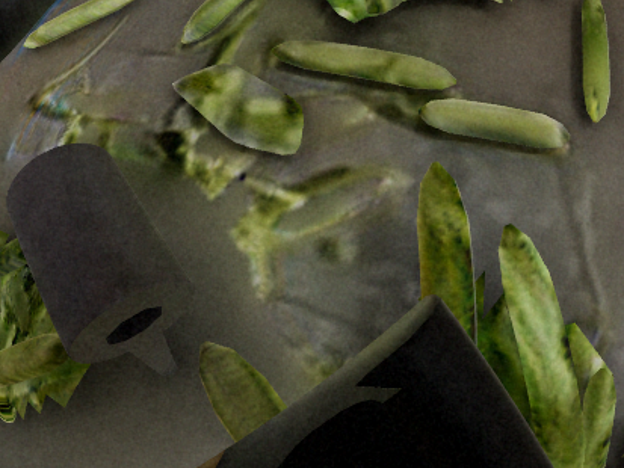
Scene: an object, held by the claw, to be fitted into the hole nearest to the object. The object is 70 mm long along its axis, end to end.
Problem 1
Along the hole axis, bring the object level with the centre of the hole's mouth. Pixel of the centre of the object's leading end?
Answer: (180, 309)
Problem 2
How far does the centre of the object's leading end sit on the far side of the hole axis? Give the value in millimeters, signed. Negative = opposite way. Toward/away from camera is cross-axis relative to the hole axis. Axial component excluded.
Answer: 6.3
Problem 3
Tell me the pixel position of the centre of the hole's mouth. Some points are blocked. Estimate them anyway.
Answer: (134, 326)
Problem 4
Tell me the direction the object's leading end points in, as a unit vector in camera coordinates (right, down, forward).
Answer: [-0.57, -0.75, 0.34]
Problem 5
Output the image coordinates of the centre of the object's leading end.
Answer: (203, 343)
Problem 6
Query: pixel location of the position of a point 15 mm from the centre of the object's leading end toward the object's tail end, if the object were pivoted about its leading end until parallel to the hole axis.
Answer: (241, 400)
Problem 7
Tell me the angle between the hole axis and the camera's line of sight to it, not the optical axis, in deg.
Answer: 71
